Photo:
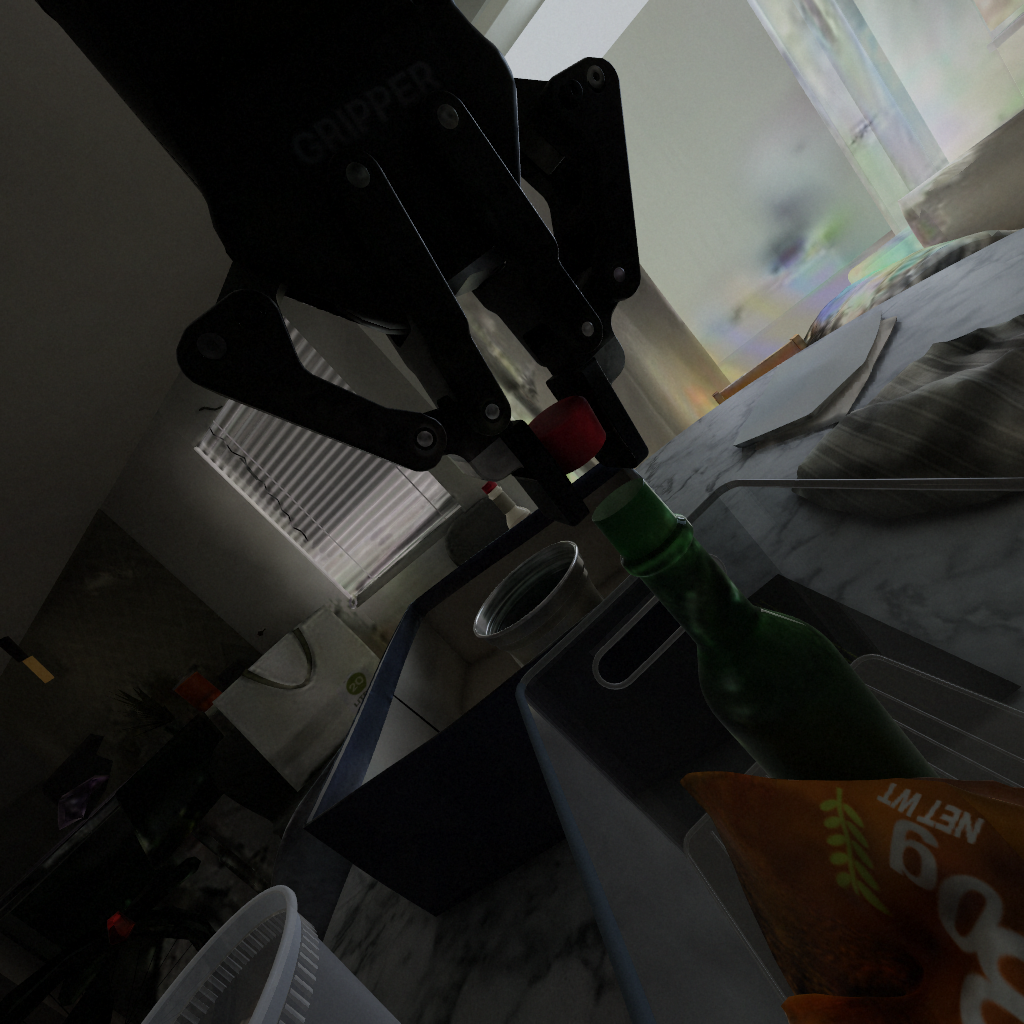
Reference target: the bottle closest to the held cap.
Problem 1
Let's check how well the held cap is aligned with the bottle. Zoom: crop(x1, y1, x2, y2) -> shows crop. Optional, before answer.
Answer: crop(540, 370, 690, 520)
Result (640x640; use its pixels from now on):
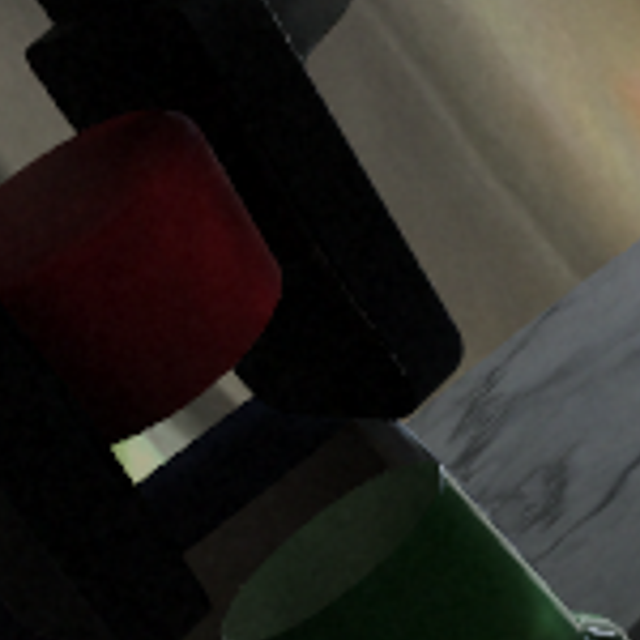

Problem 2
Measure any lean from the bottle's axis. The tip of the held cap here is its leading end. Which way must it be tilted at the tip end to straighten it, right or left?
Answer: right

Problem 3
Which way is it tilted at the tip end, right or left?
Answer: left

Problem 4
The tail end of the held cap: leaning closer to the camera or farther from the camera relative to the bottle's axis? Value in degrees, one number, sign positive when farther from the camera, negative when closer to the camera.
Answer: -16.0

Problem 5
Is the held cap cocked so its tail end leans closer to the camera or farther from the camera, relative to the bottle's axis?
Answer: Closer

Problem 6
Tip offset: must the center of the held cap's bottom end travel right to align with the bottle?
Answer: Yes

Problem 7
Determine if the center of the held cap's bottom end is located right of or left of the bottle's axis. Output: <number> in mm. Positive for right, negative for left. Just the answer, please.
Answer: -1

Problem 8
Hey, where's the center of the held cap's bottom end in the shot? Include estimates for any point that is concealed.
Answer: (142, 353)

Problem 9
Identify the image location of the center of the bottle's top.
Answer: (327, 552)

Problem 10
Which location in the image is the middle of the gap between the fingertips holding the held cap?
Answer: (248, 503)

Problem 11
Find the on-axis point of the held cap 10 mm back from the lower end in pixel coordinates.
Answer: (73, 250)

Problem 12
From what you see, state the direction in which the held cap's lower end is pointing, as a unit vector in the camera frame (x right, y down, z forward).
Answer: [0.57, 0.70, 0.43]

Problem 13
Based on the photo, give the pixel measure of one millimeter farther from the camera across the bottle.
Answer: 3.8

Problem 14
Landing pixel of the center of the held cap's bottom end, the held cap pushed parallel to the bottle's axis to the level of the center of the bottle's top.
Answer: (313, 554)

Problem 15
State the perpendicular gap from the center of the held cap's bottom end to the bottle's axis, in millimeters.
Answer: 2 mm
